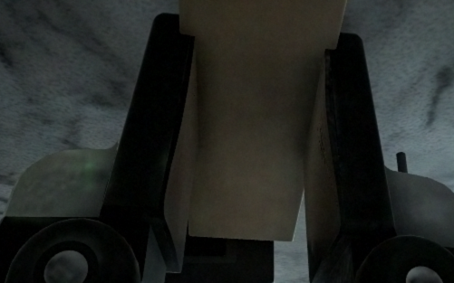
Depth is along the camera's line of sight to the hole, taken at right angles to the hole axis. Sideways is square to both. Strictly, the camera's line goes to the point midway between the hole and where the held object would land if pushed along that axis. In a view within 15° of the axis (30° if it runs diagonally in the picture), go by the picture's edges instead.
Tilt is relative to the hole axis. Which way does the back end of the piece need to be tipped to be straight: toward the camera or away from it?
The back end needs to be tipped toward the camera.
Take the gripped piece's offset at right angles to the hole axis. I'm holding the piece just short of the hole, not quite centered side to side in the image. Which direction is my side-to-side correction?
Leftward.
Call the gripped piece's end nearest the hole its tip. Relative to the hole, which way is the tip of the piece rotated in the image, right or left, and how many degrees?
Left, 16 degrees
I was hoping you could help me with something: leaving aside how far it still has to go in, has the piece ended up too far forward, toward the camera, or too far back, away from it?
forward
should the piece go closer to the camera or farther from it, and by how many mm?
farther from the camera, 9.2 mm
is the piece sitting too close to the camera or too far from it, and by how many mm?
too close to the camera, 9.2 mm
